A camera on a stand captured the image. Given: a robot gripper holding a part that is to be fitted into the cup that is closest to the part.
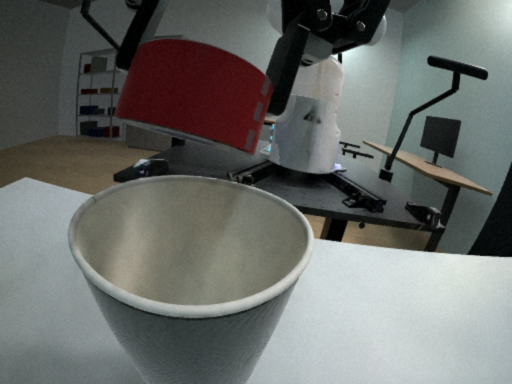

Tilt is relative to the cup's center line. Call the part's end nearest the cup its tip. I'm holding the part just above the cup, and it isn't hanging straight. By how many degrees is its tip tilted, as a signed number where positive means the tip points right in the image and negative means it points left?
-12°

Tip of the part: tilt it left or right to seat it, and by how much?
Right by 12°

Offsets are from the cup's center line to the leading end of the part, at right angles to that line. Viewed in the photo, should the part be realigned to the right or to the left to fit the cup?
Right

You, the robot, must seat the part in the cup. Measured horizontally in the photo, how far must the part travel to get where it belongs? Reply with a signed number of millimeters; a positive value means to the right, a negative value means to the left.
+4 mm

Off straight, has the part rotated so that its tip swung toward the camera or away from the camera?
Toward the camera

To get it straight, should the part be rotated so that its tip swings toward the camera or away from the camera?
Away from the camera

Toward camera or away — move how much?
10 mm toward the camera.
